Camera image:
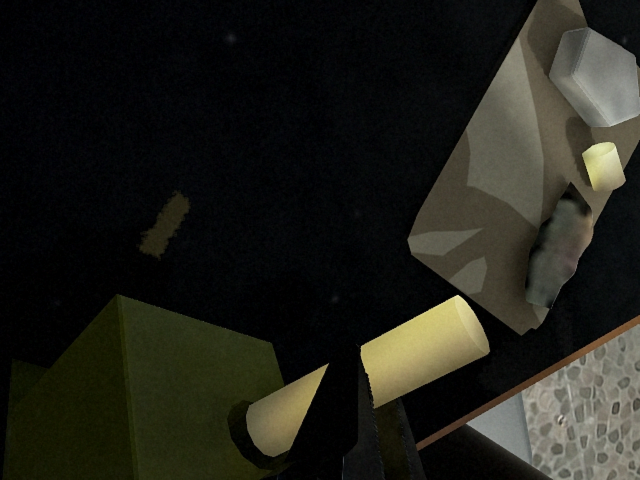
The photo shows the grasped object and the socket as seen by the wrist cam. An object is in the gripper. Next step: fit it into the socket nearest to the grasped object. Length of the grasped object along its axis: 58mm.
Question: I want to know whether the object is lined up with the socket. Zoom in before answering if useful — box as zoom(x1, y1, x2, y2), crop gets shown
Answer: zoom(190, 210, 460, 480)
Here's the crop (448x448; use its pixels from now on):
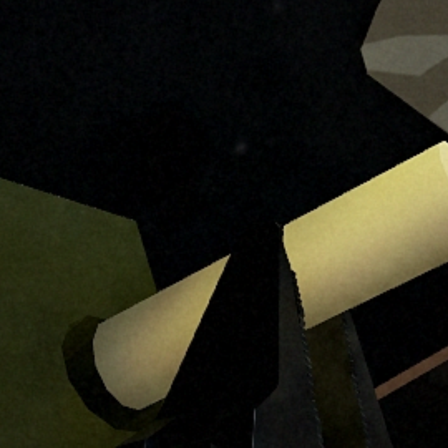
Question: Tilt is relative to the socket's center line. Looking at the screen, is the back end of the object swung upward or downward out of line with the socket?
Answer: downward
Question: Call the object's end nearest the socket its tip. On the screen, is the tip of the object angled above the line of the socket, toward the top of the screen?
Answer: Yes
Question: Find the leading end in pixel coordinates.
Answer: [124, 363]
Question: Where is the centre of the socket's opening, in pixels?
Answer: [113, 372]
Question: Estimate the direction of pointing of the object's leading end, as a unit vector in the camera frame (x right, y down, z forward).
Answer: [-0.79, 0.49, 0.37]
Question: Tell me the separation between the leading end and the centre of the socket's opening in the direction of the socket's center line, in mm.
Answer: 2.8
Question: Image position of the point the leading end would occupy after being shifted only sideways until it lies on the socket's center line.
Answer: [125, 362]
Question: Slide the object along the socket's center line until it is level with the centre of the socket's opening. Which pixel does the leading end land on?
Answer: [112, 373]
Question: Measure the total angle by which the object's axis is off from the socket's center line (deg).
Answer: 11
